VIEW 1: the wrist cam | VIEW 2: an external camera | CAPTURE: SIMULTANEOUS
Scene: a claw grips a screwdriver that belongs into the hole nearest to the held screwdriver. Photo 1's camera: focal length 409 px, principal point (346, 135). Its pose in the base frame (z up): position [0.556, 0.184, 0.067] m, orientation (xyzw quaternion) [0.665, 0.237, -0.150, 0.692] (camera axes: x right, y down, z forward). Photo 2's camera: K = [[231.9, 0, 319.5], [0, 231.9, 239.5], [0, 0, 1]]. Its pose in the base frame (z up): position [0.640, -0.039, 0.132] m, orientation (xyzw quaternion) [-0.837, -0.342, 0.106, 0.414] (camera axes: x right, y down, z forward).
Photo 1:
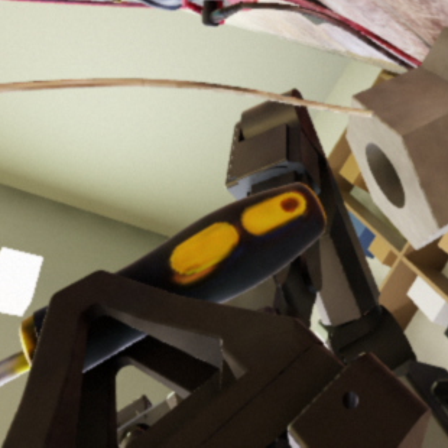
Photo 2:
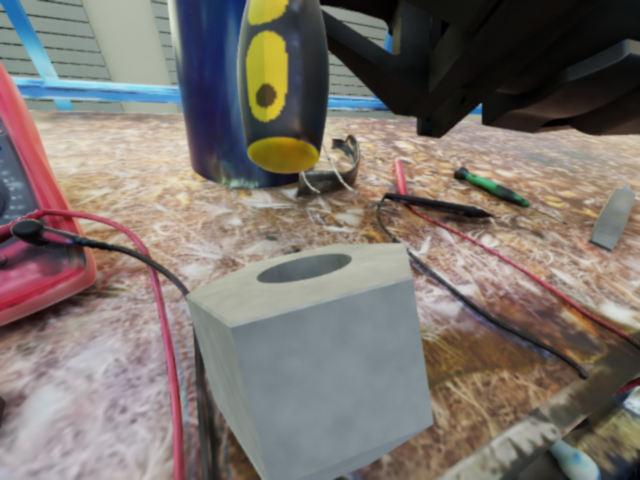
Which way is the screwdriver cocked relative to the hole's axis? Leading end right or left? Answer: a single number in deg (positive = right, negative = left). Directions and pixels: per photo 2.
-11

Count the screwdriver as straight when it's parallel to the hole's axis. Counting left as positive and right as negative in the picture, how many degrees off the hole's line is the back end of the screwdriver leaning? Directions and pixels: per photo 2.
-11°

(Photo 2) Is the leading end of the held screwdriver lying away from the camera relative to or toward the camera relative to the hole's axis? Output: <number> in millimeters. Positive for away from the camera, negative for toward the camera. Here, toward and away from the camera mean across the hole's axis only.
+3.6

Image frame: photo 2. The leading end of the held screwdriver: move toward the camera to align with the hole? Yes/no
yes

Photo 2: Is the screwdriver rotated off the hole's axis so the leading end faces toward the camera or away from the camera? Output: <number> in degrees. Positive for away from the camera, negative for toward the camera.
-13

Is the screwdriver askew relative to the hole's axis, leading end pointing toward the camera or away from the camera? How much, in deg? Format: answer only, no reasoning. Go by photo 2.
13 degrees toward
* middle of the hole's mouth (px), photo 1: (384, 175)
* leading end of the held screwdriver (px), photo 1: (314, 205)
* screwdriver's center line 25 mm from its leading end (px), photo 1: (262, 233)
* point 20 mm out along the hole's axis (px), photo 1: (345, 195)
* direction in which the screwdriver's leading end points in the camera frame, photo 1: [0.77, -0.34, 0.54]
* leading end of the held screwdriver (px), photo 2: (284, 165)
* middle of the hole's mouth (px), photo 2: (304, 266)
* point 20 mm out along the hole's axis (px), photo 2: (293, 208)
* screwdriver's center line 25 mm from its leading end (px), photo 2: (284, 98)
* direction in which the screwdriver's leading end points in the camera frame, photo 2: [0.01, 0.99, -0.11]
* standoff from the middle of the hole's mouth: 35.0 mm
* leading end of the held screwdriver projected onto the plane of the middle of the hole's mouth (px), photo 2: (304, 264)
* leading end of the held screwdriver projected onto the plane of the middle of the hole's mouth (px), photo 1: (383, 170)

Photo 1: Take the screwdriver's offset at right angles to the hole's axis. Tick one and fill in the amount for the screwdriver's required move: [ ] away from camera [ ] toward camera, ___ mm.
Away from camera, 2.8 mm
